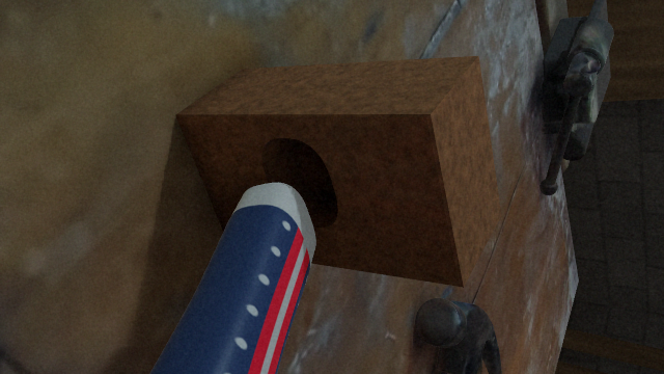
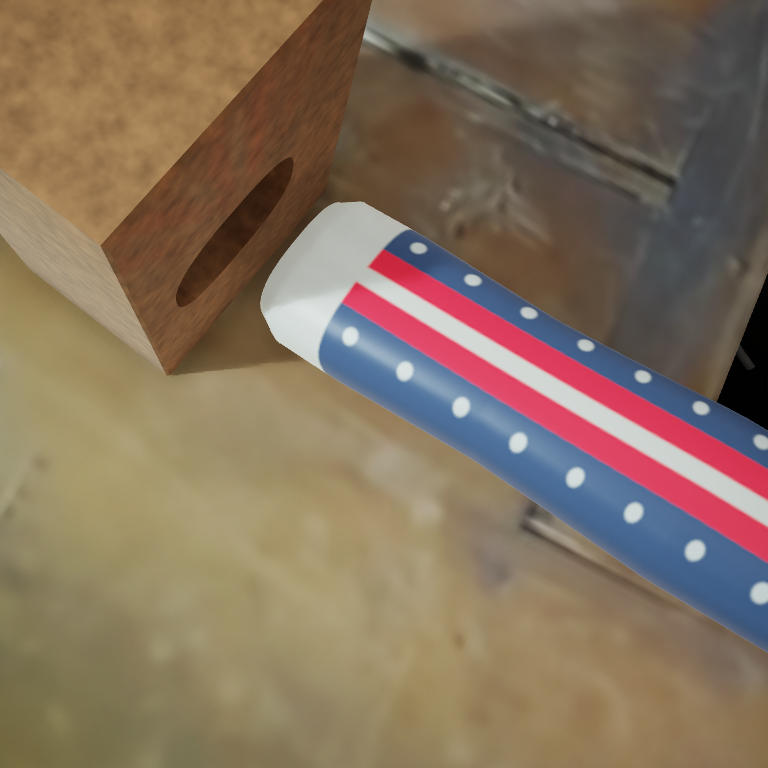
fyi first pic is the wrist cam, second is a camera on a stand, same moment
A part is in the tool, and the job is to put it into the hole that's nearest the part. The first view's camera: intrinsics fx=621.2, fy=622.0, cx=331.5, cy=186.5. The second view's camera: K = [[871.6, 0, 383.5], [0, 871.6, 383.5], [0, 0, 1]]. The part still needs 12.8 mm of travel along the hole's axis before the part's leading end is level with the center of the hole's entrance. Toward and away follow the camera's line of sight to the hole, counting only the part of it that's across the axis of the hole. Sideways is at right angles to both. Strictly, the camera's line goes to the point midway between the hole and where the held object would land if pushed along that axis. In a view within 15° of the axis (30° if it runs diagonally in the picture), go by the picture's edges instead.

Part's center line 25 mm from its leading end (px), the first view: [262, 264]
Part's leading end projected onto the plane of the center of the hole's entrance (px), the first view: [303, 193]
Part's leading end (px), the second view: [301, 260]
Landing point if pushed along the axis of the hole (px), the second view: [248, 218]
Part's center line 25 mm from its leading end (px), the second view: [406, 325]
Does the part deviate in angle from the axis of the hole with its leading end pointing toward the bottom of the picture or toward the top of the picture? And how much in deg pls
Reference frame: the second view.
6° down
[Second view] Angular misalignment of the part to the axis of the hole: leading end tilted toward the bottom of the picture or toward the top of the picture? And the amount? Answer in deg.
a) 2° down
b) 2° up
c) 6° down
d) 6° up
c
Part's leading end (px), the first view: [282, 215]
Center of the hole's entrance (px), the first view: [299, 184]
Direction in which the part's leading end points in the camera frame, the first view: [0.17, -0.53, 0.83]
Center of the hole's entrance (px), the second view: [236, 233]
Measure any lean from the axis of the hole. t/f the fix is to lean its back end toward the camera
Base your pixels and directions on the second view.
false
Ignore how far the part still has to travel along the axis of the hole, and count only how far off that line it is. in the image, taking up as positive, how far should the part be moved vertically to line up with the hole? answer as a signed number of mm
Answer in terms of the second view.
-3.7 mm
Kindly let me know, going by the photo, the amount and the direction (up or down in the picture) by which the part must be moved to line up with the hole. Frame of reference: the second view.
Down, 3.7 mm
